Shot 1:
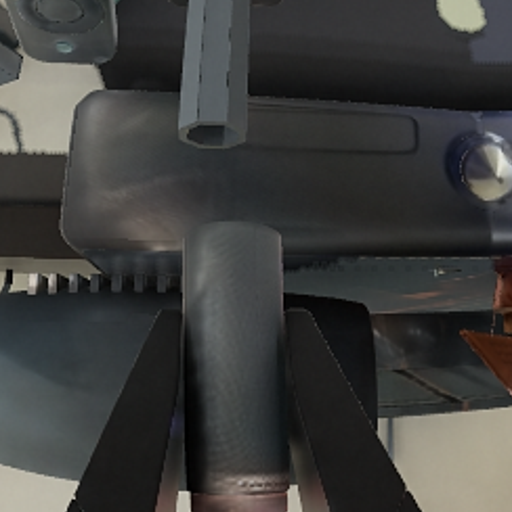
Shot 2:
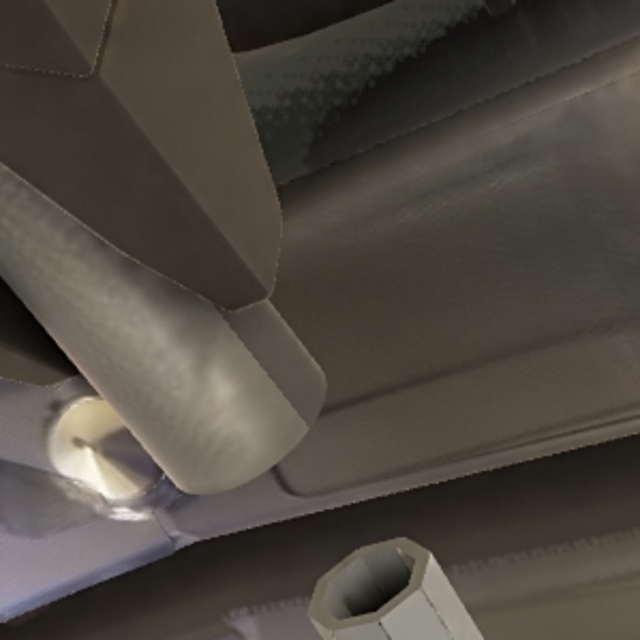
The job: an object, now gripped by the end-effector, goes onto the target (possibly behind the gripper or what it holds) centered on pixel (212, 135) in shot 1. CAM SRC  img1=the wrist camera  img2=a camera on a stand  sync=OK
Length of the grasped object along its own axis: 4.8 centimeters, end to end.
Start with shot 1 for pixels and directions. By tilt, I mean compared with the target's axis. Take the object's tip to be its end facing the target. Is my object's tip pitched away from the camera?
Yes.

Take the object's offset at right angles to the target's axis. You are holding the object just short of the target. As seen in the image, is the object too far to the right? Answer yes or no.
Yes

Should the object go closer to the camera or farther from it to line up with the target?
Closer

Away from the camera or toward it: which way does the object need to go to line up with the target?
toward
